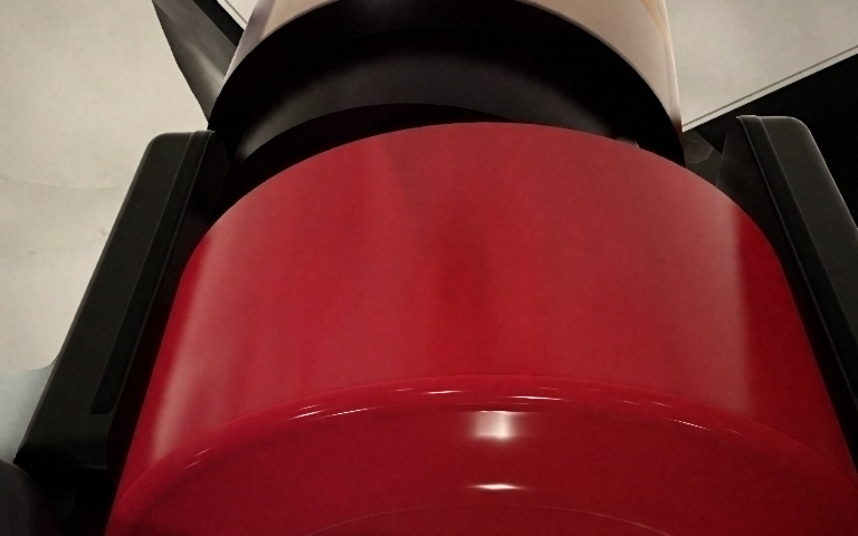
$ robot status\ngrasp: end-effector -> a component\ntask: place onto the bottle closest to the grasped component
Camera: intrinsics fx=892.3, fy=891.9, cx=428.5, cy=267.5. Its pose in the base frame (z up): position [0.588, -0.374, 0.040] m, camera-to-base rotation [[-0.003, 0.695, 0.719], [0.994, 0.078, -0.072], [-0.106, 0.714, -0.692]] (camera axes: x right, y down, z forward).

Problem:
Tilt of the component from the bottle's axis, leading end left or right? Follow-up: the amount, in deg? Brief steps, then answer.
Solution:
Leading end at (477, 361)
10 mm back along its center line: (480, 465)
If it were straight, that would be at (468, 465)
The difference has a component of 11.6 px right
At about 13.27 px/mm, that's 11.6 / 13.27 = 0.9 mm
Its tail end leans asin(0.9 / 10) = 5° that way, so its leading end points left
Answer: left, 5°
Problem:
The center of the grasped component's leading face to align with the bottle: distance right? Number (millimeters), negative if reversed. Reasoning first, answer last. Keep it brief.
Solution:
Leading end at (477, 361), bottle at (428, 288)
Gap along the axis ≈ 10.5 mm
Pushed straight on, it lands at (485, 271)
Its miss has a component of 54.8 px right
Scale that way ≈ 10.78 px/mm
Offset = 54.8 / 10.78 = 5.1 mm
Answer: -5.1
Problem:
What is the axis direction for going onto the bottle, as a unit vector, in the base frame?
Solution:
[0.00, 0.00, -1.00]
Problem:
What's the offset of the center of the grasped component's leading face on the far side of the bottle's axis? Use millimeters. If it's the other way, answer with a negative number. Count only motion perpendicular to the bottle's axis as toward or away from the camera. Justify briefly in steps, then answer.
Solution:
Leading end at (477, 361), bottle at (428, 288)
Gap along the axis ≈ 10.5 mm
Pushed straight on, it lands at (485, 271)
Its miss has a component of 23.7 px toward the camera
Scale that way ≈ 7.38 px/mm
Offset = 23.7 / 7.38 = 3.2 mm
Answer: -3.2
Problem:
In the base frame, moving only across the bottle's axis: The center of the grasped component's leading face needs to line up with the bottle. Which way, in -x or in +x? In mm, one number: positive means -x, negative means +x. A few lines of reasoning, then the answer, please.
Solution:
Move right ≈ -5.1 mm, along [0.05, 1.00, 0.00]
Move away from the camera ≈ 3.2 mm, along [1.00, -0.05, 0.00]
x: -5.1 × 0.05 + 3.2 × 1.0 = 2.9 mm
Answer: -2.9
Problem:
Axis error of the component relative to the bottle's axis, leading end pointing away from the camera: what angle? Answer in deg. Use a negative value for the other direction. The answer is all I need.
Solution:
0
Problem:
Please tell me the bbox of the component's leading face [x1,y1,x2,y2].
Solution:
[175, 119, 787, 510]
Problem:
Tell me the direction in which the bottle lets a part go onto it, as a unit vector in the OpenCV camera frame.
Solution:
[0.11, -0.71, 0.69]
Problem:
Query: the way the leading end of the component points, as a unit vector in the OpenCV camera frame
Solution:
[0.02, -0.72, 0.70]
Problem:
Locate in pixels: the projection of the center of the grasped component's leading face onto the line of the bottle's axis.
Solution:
(415, 377)
